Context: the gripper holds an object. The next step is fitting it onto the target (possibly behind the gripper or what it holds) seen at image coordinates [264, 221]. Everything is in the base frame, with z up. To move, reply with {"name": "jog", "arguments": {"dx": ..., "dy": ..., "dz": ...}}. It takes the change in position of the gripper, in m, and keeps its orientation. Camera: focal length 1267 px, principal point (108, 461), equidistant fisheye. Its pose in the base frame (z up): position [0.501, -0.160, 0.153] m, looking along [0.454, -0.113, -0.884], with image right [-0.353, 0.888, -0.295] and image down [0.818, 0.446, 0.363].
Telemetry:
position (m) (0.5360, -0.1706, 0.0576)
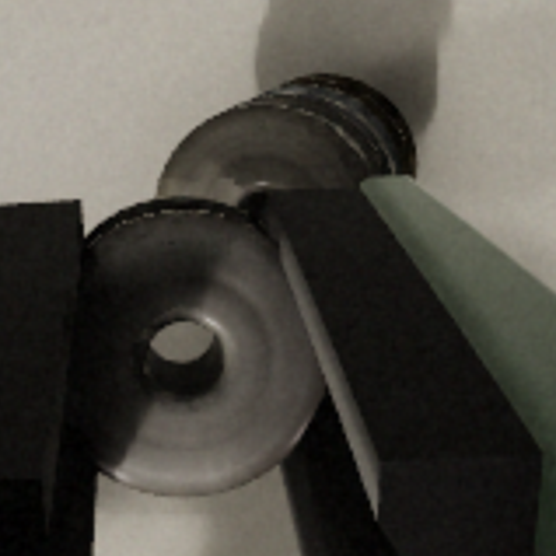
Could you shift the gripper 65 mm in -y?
{"name": "jog", "arguments": {"dx": 0.0000, "dy": -0.0650, "dz": 0.0000}}
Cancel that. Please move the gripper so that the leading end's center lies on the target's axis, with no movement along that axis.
{"name": "jog", "arguments": {"dx": -0.0065, "dy": 0.0011, "dz": 0.0000}}
